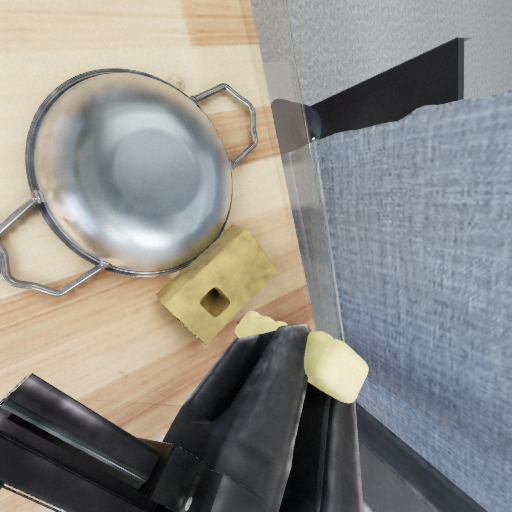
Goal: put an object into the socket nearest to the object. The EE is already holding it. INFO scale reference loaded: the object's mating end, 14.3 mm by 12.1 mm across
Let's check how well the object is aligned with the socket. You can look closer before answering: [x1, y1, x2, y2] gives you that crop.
[170, 260, 390, 480]
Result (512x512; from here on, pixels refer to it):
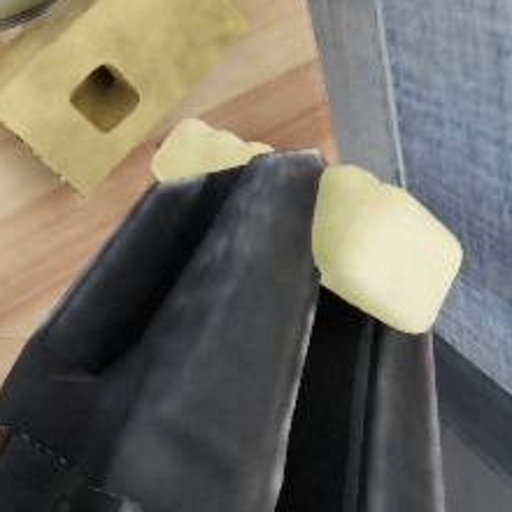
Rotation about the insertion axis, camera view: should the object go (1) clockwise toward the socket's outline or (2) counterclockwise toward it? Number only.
1
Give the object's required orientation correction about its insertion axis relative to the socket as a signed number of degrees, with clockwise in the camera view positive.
8°
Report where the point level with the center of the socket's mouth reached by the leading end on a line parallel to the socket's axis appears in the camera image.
(106, 92)
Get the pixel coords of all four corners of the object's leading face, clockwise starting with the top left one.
(180, 111), (234, 154), (200, 208), (143, 166)
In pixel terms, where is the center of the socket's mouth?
(105, 98)
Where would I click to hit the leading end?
(190, 160)
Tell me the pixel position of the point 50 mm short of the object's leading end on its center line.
(387, 250)
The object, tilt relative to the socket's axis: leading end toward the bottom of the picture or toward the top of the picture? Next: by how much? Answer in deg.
down, 13°
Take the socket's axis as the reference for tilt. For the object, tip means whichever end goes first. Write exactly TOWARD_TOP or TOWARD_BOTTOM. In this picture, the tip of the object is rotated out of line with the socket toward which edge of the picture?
TOWARD_BOTTOM
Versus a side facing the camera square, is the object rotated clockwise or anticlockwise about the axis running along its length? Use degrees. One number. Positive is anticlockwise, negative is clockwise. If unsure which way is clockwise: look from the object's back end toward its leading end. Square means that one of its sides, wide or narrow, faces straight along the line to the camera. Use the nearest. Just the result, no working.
-11
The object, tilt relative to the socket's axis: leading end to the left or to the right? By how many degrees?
right, 4°
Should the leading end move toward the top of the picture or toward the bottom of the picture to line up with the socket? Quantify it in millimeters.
down, 1.6 mm
